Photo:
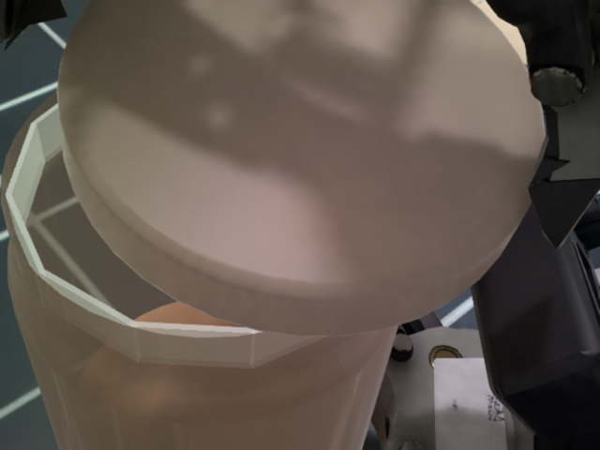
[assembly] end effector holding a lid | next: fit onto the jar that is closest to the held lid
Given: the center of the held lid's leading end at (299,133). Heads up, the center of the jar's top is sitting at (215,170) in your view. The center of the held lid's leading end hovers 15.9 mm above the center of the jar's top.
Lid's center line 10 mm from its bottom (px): (306,104)
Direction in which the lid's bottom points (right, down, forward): [-0.15, 0.55, 0.82]
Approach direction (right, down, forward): [-0.08, 0.66, 0.74]
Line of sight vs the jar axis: 45°
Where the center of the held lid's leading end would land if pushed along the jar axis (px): (294,181)

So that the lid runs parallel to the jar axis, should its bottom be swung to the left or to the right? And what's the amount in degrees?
4° right

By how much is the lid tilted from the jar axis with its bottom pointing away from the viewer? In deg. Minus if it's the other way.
8

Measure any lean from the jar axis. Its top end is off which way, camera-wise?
Toward the camera.

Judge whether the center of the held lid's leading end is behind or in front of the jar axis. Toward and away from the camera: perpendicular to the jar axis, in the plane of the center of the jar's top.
In front

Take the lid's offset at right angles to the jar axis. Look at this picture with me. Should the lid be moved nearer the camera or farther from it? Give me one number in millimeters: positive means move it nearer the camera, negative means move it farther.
-2 mm
